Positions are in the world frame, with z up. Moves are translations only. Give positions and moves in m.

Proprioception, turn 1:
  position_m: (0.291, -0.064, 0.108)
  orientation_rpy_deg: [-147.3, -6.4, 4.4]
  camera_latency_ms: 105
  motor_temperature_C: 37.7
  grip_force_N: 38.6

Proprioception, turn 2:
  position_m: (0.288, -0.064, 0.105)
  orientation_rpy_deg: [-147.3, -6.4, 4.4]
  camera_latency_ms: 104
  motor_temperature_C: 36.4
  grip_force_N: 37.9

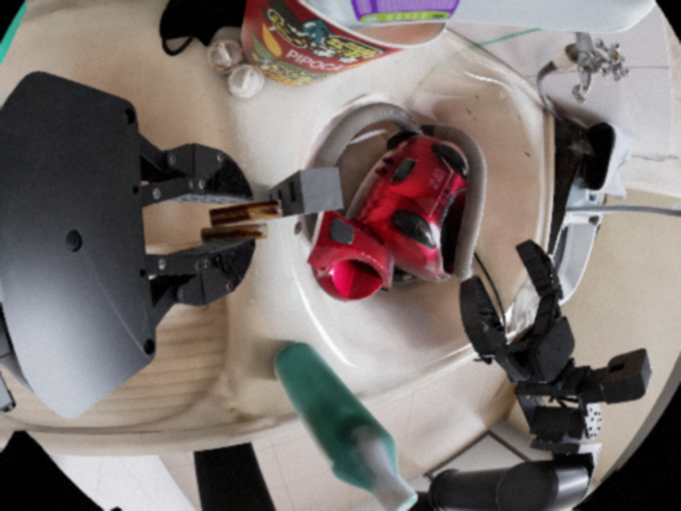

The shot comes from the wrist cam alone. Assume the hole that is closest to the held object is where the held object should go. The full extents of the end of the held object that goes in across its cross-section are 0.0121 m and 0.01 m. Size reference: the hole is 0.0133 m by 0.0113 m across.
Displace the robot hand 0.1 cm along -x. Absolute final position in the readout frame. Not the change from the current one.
(0.287, -0.064, 0.105)
